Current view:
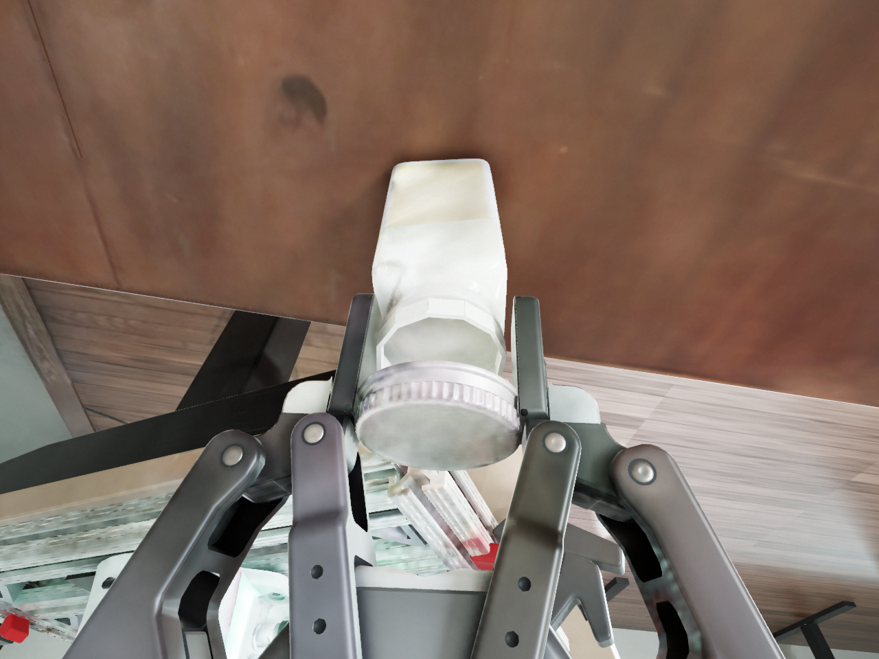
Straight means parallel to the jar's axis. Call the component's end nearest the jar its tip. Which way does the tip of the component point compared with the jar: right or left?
Right
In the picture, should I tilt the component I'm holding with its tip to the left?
Yes
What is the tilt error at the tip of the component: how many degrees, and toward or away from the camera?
11° toward the camera
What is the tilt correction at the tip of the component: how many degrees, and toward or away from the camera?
11° away from the camera
